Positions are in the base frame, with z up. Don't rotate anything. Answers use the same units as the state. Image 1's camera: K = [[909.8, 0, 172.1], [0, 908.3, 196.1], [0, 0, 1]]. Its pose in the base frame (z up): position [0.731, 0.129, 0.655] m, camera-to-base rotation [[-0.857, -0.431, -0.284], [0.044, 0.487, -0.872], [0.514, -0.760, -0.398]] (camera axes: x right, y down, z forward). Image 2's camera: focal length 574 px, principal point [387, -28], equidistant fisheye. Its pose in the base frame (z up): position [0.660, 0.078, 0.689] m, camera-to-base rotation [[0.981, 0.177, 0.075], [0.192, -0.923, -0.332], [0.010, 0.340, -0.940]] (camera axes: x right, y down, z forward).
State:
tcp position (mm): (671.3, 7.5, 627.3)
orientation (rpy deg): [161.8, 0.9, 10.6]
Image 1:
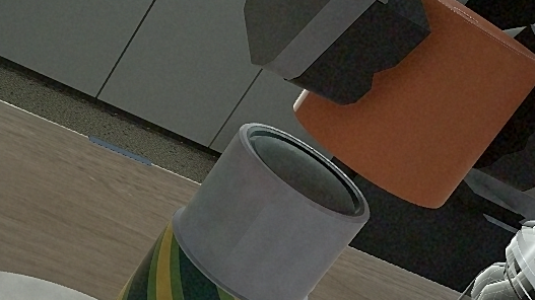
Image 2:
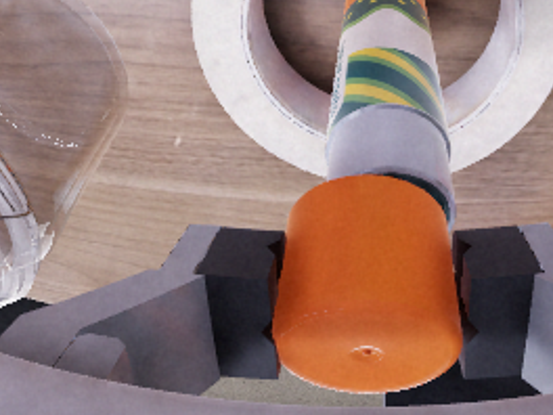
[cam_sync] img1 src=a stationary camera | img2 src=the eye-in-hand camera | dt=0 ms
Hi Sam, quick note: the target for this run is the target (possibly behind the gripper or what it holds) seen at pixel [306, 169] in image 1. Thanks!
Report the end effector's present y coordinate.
7.5 mm
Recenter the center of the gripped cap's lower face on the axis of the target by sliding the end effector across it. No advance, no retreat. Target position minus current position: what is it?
(4.7, -3.9, 0.0)
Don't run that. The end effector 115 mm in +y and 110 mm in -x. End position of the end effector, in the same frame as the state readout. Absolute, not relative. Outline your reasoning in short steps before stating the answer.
Now at (671.3, 7.5, 627.3)
Move by (-110.0, 115.0, 0.0)
x: 671.3 - 110.0 = 561.3
y: 7.5 + 115.0 = 122.5
z: 627.3 + 0.0 = 627.3
Answer: (561.3, 122.5, 627.3)
